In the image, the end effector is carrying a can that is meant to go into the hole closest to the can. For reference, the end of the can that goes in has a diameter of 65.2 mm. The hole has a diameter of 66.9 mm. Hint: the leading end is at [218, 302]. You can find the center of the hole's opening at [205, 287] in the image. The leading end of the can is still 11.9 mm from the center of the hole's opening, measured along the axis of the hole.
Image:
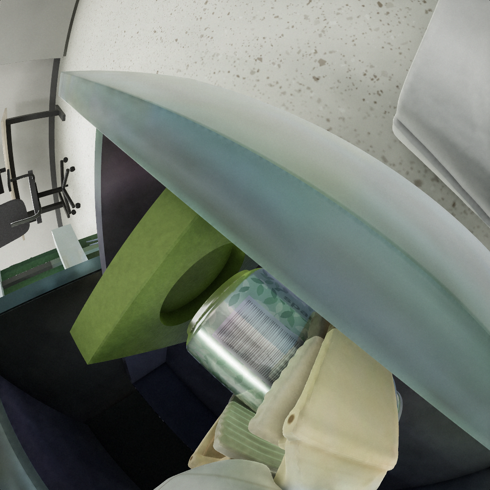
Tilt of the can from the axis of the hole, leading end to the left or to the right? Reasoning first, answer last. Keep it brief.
Leading end at [218, 302]
50 mm back along its center line: [283, 359]
If it were straight, that would be at [282, 362]
The difference has a component of 3.0 px to the right
At about 1.8 px/mm, that's 3.0 / 1.8 = 1.7 mm
Its tail end leans asin(1.7 / 50) = 2° that way, so its leading end points to the left
Final answer: Left

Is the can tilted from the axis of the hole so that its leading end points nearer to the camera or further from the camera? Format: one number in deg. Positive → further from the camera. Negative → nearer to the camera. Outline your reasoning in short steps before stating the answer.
If it were straight, the can would be seen about 74° from end-on
It's seen about 78° from end-on
Its tail end leans 78 - 74 = 4° further from the camera, so its leading end points nearer to the camera
Final answer: -4
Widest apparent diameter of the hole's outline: 112 px
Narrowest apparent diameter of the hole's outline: 41 px
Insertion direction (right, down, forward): [-0.71, -0.61, 0.35]
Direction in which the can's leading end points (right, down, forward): [-0.74, -0.61, 0.27]
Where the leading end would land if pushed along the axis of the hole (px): [204, 288]
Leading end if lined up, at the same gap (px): [219, 301]
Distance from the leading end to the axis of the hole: 1.2 mm
